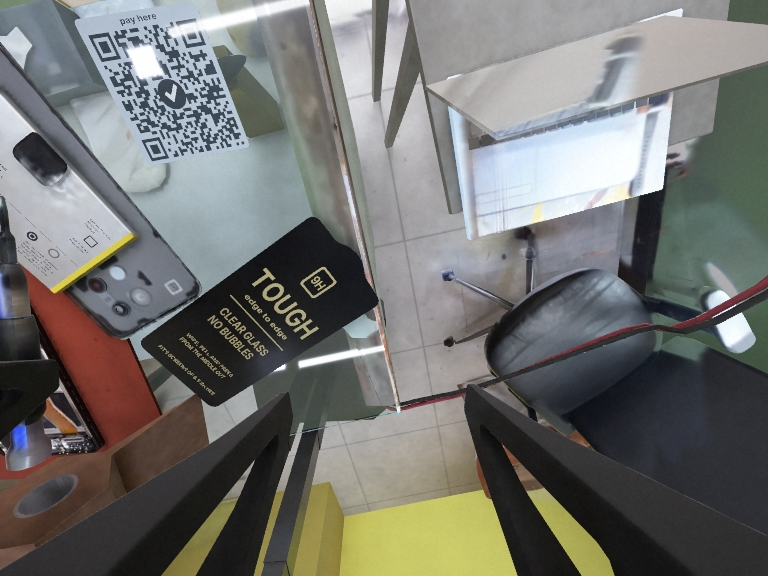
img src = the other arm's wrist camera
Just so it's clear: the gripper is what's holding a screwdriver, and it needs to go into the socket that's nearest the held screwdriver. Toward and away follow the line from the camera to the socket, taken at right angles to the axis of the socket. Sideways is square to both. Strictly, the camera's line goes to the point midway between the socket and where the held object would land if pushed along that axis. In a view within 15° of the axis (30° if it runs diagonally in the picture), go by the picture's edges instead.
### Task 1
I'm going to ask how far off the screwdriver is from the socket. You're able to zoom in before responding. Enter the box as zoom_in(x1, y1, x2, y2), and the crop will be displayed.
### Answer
zoom_in(0, 390, 150, 540)
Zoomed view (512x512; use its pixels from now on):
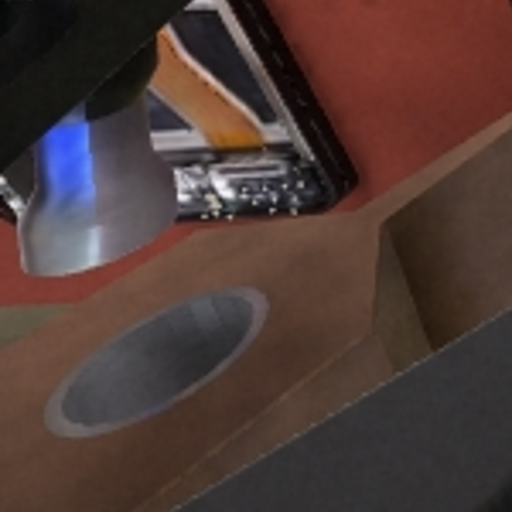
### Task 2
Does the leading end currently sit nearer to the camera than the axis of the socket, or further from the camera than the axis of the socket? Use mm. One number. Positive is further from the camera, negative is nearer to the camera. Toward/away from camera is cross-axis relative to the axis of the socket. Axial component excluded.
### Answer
2.3
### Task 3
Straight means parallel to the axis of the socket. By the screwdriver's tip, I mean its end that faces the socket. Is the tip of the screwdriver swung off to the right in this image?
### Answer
No.
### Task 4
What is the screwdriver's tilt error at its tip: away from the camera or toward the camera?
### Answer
The tip is off by 4° toward the camera.
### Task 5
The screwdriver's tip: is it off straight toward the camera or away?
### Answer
Toward, by 4°.
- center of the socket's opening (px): (163, 356)
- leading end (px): (104, 239)
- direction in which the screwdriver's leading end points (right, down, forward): [-0.10, 0.99, 0.14]
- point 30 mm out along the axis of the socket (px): (82, 200)
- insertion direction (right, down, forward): [-0.09, 0.94, 0.32]
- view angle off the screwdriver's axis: 59°
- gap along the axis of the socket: 21.1 mm
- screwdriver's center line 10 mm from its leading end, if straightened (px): (75, 184)
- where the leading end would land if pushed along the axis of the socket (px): (159, 346)
